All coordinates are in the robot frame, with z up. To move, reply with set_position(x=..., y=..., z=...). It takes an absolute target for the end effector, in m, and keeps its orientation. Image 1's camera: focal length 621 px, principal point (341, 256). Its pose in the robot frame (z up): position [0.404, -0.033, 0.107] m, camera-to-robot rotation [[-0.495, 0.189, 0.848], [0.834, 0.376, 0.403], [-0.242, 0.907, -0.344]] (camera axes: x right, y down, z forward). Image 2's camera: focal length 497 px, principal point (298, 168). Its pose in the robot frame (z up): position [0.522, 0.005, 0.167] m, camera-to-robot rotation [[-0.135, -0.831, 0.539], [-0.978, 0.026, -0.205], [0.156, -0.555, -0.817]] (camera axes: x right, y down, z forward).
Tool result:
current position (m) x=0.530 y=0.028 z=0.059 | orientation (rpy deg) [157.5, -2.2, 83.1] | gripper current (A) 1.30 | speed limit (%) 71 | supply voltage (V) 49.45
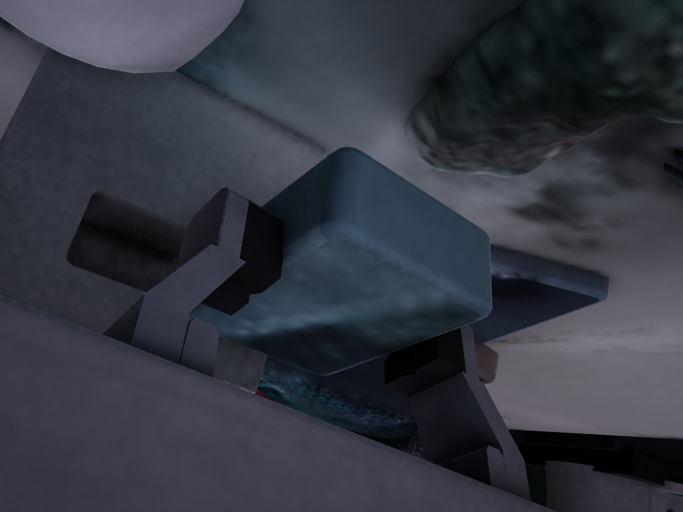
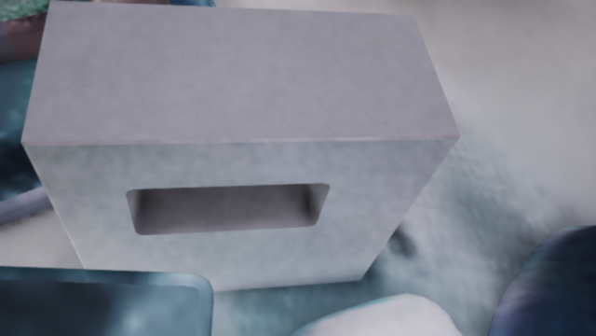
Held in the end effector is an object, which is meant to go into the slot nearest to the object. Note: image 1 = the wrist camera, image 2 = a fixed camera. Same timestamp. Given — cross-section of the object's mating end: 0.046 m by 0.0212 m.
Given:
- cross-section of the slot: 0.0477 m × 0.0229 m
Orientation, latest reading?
[157.5, -2.2, 83.1]

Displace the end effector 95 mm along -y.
set_position(x=0.530, y=-0.067, z=0.059)

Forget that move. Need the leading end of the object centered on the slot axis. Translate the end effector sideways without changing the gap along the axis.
set_position(x=0.530, y=0.000, z=0.047)
